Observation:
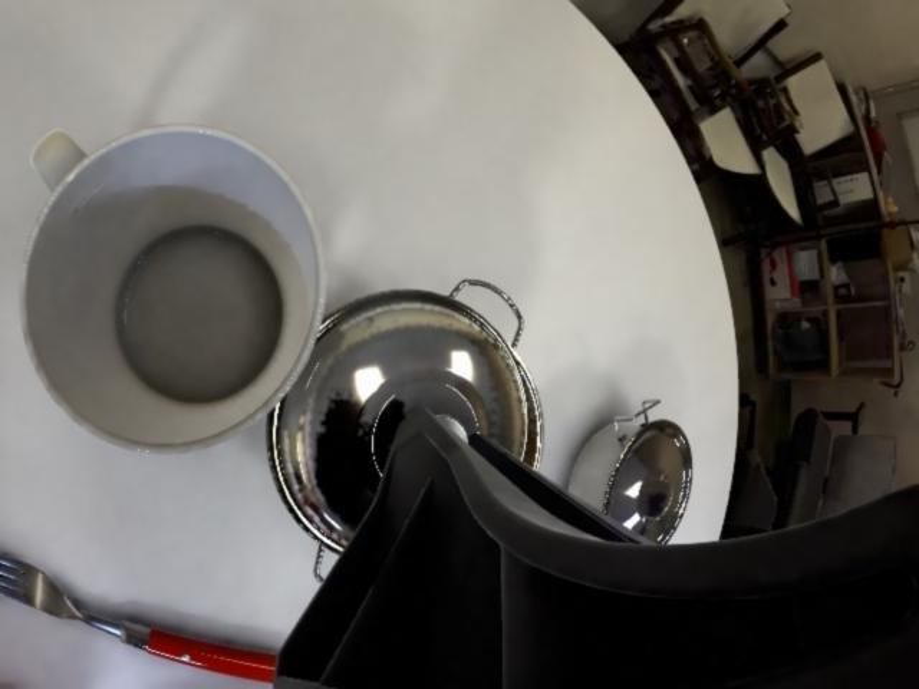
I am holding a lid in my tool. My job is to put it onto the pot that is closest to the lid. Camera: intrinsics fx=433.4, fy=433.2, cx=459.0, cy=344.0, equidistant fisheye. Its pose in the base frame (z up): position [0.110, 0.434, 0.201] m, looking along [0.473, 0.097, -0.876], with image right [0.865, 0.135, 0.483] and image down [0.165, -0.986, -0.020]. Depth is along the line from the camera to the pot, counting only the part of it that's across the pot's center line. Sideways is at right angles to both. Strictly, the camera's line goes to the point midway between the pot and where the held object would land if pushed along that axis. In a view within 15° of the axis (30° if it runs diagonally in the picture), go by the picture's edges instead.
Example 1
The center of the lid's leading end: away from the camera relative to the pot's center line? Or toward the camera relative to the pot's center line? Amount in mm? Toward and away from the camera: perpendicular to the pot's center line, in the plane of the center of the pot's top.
toward, 12.0 mm
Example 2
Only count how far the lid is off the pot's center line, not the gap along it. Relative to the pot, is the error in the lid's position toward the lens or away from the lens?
Toward the lens
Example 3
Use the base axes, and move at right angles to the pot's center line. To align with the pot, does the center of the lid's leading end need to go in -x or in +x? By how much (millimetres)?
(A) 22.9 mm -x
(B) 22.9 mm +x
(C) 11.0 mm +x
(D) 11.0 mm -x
C
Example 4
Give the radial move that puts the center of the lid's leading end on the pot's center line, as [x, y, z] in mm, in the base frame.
[11.0, -5.2, 0.0]
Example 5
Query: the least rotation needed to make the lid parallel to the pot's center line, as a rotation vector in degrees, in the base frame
[0, 0, 0]
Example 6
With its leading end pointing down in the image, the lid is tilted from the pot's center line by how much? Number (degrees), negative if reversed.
0
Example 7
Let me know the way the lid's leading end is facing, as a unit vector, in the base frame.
[0.01, 0.00, -1.00]
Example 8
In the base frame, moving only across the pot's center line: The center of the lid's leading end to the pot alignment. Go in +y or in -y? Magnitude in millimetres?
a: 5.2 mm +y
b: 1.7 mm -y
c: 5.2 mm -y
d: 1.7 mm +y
c
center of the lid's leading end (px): (413, 434)
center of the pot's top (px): (437, 450)
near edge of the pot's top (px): (310, 391)
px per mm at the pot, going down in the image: 2.9
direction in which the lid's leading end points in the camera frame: [-0.48, 0.02, 0.88]
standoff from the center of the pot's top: 2.8 mm
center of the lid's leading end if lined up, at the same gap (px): (440, 451)
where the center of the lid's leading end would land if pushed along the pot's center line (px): (410, 433)
